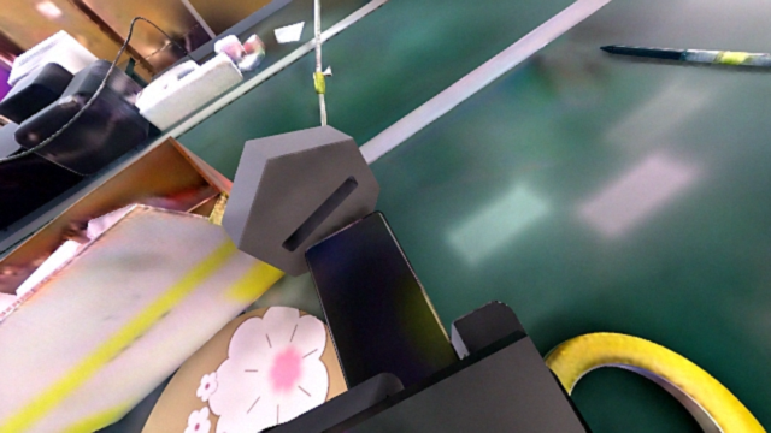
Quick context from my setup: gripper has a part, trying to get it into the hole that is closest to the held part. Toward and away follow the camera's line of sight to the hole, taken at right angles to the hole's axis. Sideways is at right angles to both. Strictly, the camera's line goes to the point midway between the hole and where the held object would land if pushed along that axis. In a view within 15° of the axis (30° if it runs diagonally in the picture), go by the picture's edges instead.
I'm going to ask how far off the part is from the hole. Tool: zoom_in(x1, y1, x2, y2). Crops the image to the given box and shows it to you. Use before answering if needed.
zoom_in(260, 93, 600, 433)
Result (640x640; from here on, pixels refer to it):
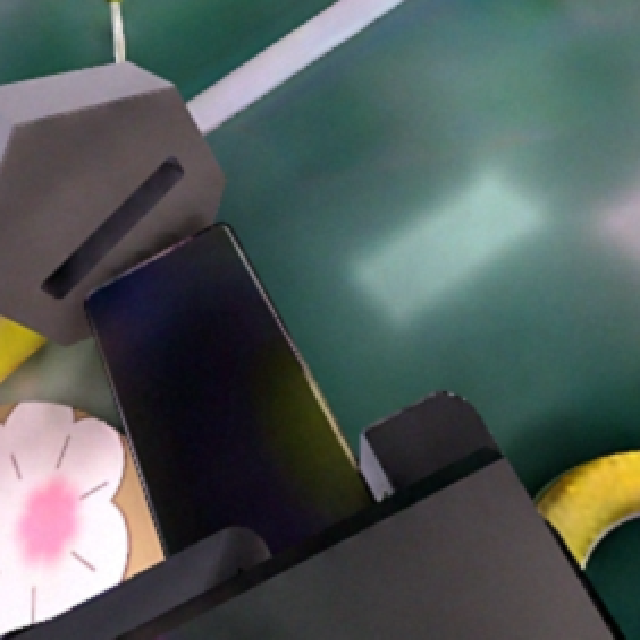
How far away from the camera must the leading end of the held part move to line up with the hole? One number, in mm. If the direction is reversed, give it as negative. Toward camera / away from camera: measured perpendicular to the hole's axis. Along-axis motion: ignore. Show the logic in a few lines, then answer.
Leading end at x=156, y=259, hole at x=116, y=226
Gap along the axis ≈ 11.7 mm
Pushed straight in, it lands at x=140, y=245
Its miss has a component of 30.5 px away from the camera
Scale that way ≈ 1.61 px/mm
Offset = 30.5 / 1.61 = 18.9 mm
Answer: -18.9
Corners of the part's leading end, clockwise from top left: x=82, y=292, x=221, y=218, x=226, y=227, x=93, y=299
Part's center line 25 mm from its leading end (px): x=177, y=308
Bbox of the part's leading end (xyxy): [82, 218, 226, 299]
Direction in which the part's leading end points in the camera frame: [-0.42, -0.78, 0.47]
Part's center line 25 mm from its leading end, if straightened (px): x=192, y=291
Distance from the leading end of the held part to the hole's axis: 18.9 mm
